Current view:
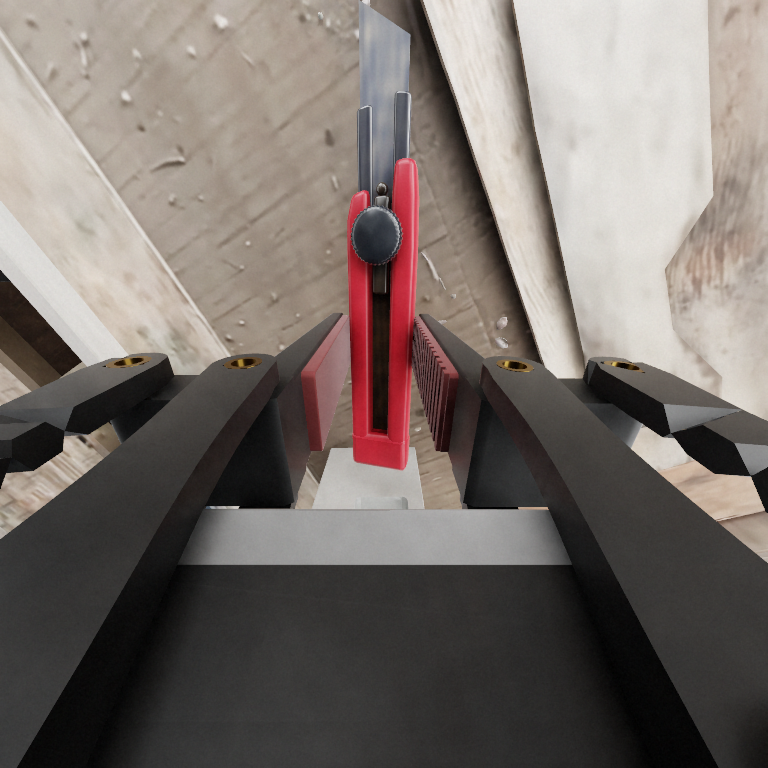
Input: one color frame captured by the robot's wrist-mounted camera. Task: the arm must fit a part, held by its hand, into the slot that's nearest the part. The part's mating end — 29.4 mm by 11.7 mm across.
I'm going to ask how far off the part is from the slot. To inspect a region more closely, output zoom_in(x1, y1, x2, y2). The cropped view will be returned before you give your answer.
zoom_in(240, 280, 550, 590)
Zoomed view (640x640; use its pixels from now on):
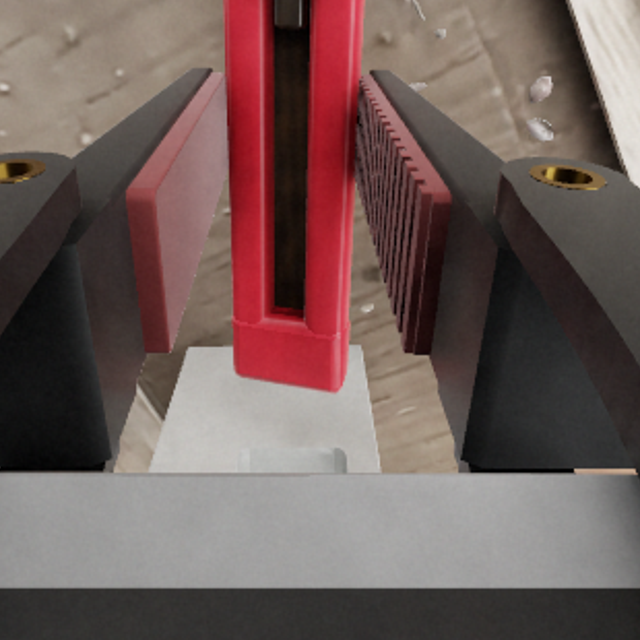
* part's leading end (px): (290, 377)
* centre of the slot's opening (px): (291, 465)
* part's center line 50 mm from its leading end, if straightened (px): (285, 198)
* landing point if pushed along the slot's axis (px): (292, 451)
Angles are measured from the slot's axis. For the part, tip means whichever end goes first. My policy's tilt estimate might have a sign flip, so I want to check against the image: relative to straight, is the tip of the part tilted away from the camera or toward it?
The tip is tilted toward the camera.
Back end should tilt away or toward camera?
toward
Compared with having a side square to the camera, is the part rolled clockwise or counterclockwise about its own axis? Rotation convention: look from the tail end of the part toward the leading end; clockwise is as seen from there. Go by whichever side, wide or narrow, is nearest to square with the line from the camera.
clockwise
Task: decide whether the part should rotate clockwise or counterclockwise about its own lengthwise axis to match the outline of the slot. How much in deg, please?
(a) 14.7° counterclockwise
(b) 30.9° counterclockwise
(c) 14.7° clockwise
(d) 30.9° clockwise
a
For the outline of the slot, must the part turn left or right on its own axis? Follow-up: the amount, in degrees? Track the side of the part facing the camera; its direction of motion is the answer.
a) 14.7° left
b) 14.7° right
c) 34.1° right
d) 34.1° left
b
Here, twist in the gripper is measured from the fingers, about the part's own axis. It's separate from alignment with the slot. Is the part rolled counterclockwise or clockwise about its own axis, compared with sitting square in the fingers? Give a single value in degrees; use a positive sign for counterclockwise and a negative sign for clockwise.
-15.9
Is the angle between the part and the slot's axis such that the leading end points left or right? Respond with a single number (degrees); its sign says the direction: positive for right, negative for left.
-1.7
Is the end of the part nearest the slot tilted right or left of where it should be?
left
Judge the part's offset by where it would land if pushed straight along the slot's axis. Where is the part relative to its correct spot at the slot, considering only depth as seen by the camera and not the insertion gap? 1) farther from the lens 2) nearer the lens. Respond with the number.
1
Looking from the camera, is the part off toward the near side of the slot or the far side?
Far side
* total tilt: 2.4°
